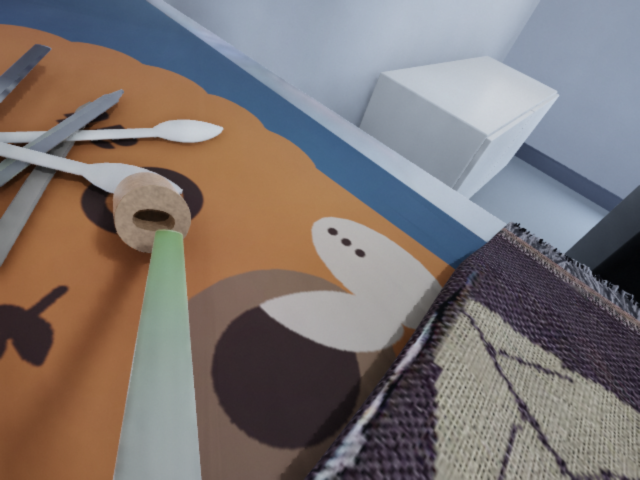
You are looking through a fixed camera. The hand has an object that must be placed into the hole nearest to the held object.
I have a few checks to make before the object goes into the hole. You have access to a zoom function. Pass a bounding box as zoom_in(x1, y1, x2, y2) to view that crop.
zoom_in(110, 180, 220, 290)
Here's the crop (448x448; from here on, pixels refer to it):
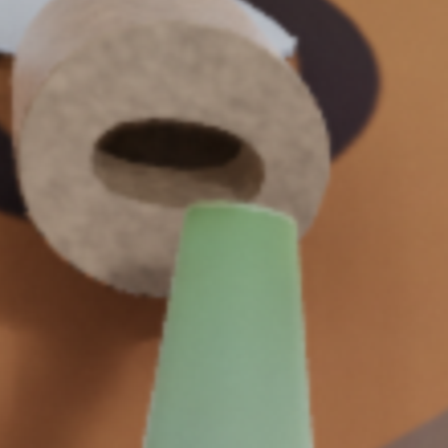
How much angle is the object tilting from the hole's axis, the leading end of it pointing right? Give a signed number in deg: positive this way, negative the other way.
6.7
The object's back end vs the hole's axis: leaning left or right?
left
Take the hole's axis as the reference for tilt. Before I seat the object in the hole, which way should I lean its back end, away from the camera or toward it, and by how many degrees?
Away from the camera, by 3.6 degrees.
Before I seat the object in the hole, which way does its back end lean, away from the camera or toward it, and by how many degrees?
Toward the camera, by 3.6 degrees.
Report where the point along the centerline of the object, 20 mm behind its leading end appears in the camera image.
(240, 296)
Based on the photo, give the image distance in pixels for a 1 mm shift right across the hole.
11.9
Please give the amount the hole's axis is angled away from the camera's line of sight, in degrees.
16.0
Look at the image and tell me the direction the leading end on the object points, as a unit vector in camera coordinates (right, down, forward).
[-0.37, -0.29, 0.88]
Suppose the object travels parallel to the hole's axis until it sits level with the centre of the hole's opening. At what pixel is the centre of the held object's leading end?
(215, 161)
